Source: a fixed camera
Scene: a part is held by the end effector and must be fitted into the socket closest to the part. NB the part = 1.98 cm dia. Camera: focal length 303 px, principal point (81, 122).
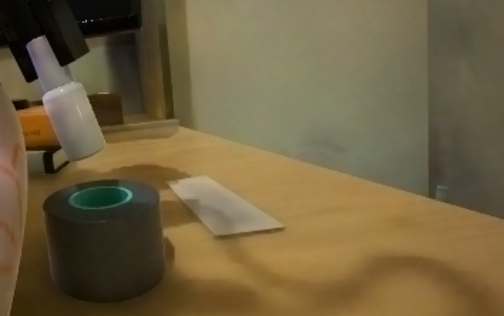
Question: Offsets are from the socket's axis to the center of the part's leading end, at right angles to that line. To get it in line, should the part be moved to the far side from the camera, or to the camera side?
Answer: To the camera side, 3.6 mm.
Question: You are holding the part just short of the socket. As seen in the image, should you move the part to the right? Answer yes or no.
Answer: Yes
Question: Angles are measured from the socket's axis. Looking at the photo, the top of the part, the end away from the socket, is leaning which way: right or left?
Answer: left
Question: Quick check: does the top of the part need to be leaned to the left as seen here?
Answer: No.
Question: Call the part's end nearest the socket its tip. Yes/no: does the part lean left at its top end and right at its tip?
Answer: yes
